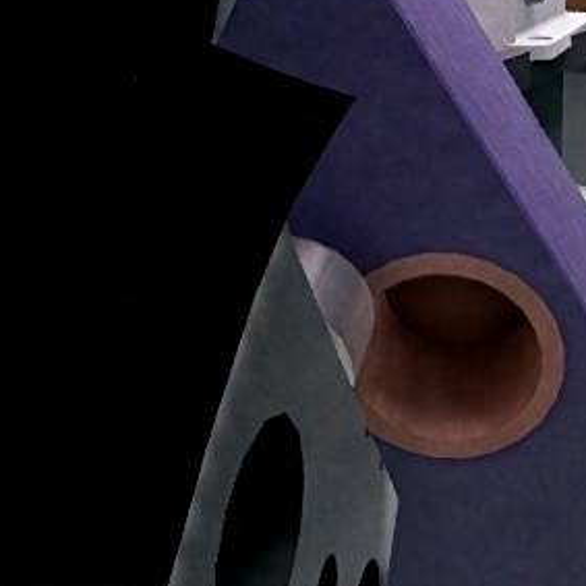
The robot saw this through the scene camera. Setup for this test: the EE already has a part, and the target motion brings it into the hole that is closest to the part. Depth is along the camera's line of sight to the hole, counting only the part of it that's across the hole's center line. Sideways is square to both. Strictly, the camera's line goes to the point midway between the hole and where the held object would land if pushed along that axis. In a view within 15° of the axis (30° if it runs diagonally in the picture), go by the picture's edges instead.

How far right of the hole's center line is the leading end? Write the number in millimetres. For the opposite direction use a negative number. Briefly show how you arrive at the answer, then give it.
Leading end at (296, 301), hole at (445, 360)
Gap along the axis ≈ 1.4 mm
Pushed straight in, it lands at (300, 295)
Its miss has a component of 158.7 px left
Scale that way ≈ 9.51 px/mm
Offset = 158.7 / 9.51 = 16.7 mm
Answer: -16.7
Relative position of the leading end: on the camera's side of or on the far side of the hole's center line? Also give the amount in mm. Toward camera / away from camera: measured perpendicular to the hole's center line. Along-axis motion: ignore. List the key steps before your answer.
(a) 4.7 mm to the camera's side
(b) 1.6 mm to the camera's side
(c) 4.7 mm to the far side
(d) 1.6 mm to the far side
Leading end at (296, 301), hole at (445, 360)
Gap along the axis ≈ 1.4 mm
Pushed straight in, it lands at (300, 295)
Its miss has a component of 13.4 px towards the camera
Scale that way ≈ 8.17 px/mm
Offset = 13.4 / 8.17 = 1.6 mm
Answer: b
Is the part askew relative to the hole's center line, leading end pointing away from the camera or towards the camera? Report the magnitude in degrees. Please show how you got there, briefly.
If it were straight, the part would be seen about 34° from end-on
It's seen about 40° from end-on
Its back end leans 40 - 34 = 6° away from the camera, so its leading end points towards the camera
Answer: Towards, 6°
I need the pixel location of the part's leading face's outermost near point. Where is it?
(316, 237)
